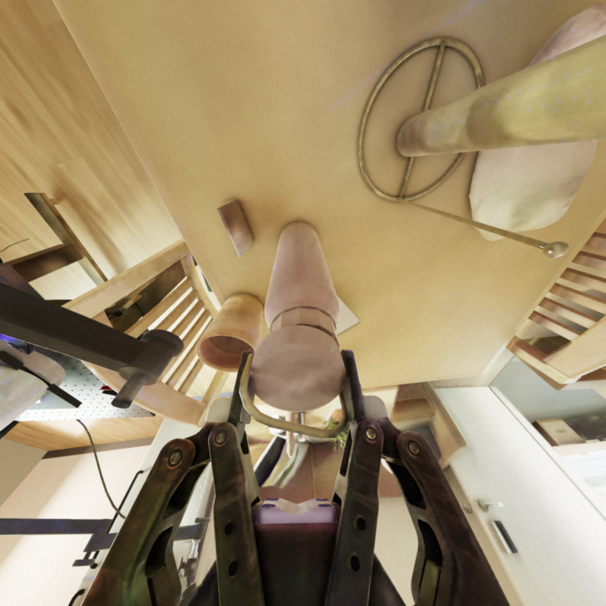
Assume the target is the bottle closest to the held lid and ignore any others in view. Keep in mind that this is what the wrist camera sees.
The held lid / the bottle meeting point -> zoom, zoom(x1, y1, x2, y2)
zoom(210, 300, 430, 520)
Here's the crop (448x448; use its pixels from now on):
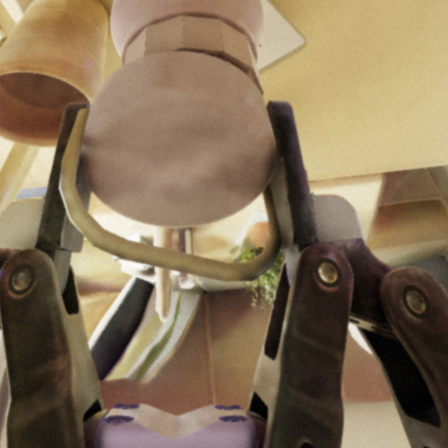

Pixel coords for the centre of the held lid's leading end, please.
(178, 122)

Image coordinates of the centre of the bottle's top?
(191, 100)

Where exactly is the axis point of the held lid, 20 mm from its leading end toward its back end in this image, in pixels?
(178, 173)

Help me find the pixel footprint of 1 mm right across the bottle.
2.7

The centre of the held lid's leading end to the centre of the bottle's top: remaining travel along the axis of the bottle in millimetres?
11.5 mm

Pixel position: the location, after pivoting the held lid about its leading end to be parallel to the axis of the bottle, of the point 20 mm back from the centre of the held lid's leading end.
(179, 179)

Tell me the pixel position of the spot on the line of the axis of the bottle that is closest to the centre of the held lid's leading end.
(192, 127)

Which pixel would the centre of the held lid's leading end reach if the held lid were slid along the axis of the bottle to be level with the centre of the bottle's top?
(178, 95)

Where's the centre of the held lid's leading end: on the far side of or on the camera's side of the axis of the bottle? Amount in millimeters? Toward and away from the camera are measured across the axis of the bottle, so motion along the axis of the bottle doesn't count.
2.9 mm to the camera's side

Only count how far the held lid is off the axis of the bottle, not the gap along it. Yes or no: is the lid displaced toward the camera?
Yes

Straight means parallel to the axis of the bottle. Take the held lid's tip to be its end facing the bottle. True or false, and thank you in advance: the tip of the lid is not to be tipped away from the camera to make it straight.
True
